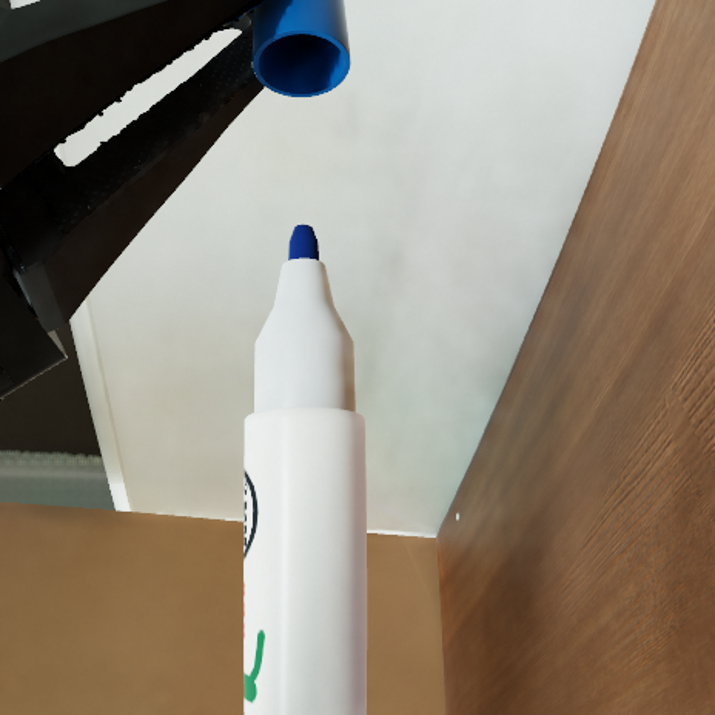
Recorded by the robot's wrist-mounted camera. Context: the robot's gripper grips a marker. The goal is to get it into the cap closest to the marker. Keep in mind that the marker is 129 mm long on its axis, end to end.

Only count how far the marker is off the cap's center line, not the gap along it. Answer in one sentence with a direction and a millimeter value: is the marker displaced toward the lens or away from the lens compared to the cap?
It is displaced 1.6 mm away from the lens.

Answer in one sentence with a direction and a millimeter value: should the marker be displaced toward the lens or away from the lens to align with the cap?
It should be displaced 1.6 mm toward the lens.

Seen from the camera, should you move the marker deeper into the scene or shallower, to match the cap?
Shallower

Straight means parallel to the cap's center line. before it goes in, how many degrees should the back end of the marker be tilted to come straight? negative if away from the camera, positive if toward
+11°

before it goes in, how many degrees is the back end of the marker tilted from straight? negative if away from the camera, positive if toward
-11°
